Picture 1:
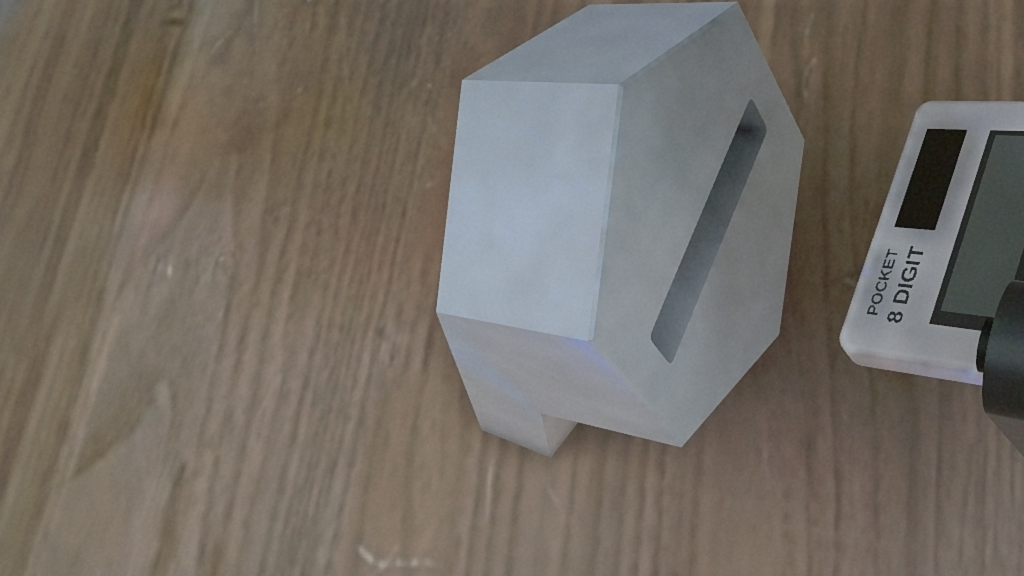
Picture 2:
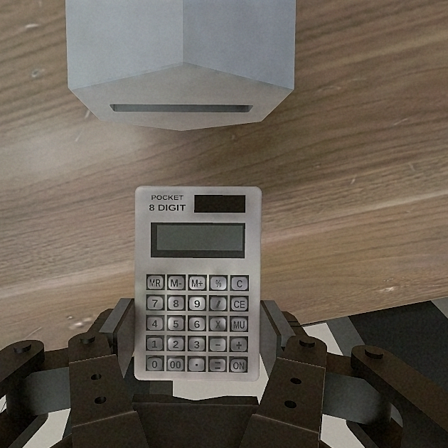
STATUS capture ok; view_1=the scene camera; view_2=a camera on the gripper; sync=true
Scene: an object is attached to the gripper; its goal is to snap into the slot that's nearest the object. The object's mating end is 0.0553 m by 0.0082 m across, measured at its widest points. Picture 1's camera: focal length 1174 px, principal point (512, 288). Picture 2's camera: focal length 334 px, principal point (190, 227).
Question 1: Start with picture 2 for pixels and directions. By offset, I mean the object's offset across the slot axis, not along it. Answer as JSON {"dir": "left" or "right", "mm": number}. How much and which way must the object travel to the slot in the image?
{"dir": "left", "mm": 7.0}
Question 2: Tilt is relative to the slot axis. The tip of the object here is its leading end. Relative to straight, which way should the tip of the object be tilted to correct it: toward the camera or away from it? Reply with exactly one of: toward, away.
toward
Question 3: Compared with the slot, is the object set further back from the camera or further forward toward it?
Further back
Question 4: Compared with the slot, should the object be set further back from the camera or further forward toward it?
Further forward
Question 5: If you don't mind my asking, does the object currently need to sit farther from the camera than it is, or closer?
closer
